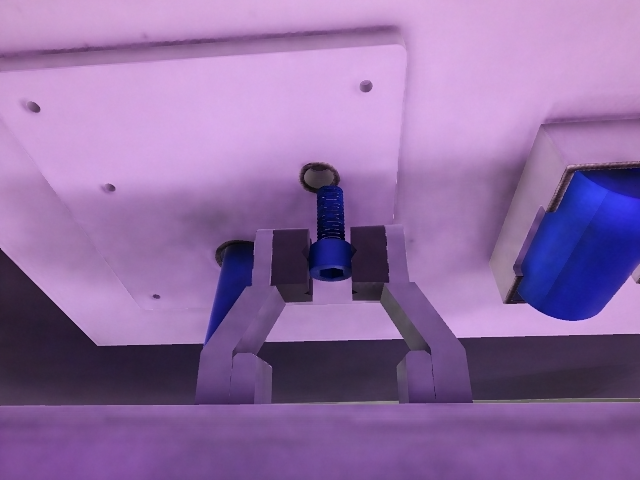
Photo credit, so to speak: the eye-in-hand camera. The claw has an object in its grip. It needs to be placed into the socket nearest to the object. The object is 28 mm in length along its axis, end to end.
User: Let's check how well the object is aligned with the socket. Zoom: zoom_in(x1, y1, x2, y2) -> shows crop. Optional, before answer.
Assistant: zoom_in(250, 140, 390, 280)
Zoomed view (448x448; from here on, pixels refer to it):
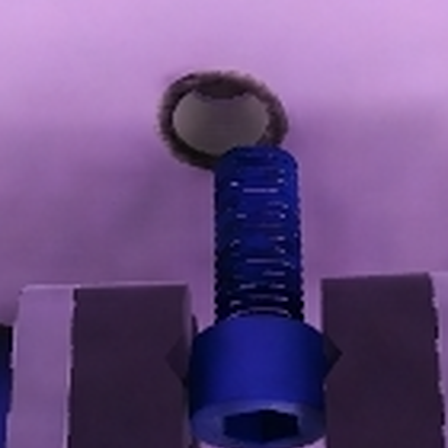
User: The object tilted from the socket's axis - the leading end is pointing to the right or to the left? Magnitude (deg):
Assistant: 0°
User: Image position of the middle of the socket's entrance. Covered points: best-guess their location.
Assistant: (220,122)
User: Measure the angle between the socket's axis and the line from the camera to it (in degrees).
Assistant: 39
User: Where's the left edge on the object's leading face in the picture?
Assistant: (213,165)
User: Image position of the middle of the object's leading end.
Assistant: (255,165)
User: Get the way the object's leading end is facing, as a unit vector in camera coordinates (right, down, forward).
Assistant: [0.01, -0.87, 0.49]
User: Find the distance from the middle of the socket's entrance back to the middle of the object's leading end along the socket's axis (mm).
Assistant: 3.6
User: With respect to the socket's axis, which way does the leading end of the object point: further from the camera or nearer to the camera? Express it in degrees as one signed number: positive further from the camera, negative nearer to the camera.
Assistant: -13
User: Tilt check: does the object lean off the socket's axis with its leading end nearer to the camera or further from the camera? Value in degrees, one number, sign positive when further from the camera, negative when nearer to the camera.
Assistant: -13
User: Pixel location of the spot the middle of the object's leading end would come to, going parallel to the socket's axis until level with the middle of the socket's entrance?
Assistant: (255,141)
